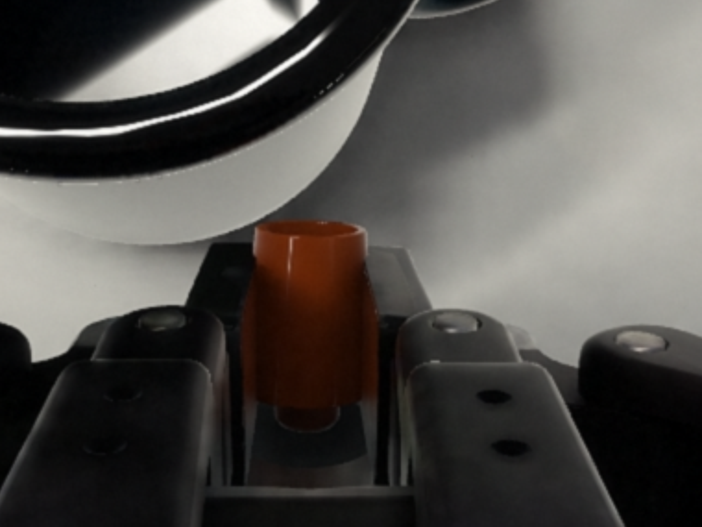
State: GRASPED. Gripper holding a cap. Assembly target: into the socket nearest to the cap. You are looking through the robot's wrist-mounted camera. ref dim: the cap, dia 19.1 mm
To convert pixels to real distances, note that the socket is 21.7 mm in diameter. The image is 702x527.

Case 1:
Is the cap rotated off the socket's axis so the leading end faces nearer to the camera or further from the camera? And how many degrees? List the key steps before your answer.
If it were straight, the cap would be seen about 61° from end-on
It's seen about 71° from end-on
Its rear end leans 71 - 61 = 10° further from the camera, so its leading end points nearer to the camera
=> Nearer, 10°

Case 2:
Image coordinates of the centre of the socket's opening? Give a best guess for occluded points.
(306, 428)

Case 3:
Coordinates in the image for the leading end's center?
(306, 424)

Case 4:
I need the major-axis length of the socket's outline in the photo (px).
149 px

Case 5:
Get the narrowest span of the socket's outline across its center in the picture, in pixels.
74 px

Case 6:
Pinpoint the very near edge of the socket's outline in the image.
(305, 467)

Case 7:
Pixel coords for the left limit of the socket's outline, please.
(231, 426)

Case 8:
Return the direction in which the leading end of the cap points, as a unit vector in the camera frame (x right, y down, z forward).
[-0.04, 0.97, 0.22]

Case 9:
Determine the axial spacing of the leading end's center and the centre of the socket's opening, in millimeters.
1.6 mm

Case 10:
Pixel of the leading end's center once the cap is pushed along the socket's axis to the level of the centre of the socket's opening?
(306, 433)
